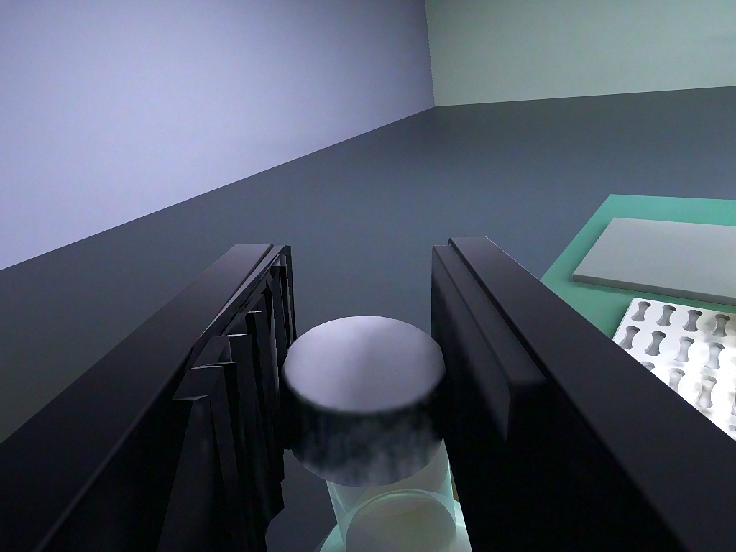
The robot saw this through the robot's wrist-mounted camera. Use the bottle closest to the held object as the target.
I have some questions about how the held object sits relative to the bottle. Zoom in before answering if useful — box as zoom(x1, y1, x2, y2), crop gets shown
zoom(240, 202, 590, 552)
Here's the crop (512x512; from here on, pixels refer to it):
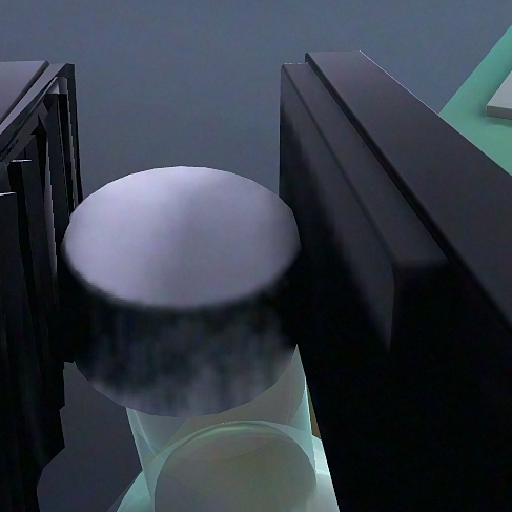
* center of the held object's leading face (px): (183, 329)
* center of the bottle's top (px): (213, 379)
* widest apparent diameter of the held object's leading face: 228 px
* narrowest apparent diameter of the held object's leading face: 168 px
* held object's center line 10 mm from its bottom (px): (181, 256)
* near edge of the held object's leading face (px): (200, 424)
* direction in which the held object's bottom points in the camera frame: [0.01, 0.90, 0.44]
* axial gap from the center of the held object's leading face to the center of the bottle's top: 11 mm
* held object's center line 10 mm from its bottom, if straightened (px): (168, 257)
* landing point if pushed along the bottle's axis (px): (198, 401)
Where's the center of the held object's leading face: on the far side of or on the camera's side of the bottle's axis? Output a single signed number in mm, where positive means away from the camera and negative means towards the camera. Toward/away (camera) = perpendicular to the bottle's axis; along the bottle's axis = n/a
-3
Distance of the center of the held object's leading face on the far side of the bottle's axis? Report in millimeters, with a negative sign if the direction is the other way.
-3
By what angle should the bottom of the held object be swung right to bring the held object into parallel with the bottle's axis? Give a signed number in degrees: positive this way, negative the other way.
8
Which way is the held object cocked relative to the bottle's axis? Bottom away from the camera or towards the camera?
away
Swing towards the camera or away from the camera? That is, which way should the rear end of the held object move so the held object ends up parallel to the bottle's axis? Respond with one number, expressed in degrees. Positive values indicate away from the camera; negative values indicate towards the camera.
2
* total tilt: 8°
